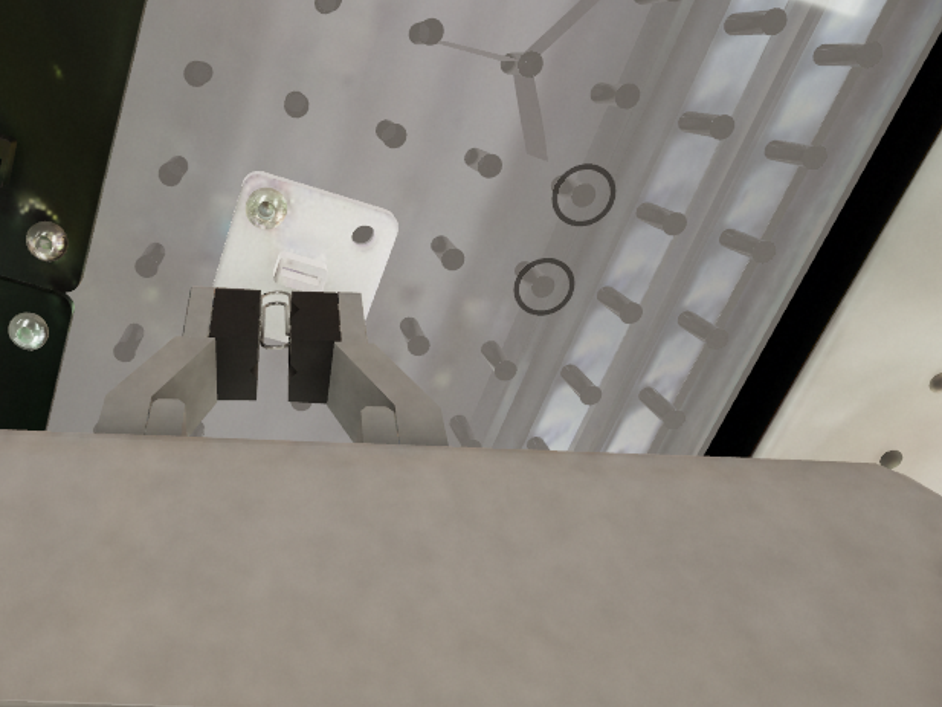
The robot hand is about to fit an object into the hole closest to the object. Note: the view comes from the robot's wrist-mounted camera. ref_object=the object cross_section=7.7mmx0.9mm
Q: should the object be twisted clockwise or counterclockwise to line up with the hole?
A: clockwise
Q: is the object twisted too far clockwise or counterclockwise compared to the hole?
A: counterclockwise
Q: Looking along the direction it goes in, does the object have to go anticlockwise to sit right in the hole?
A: No
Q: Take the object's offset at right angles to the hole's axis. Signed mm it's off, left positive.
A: 6 mm
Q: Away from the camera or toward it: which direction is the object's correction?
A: Toward the camera.
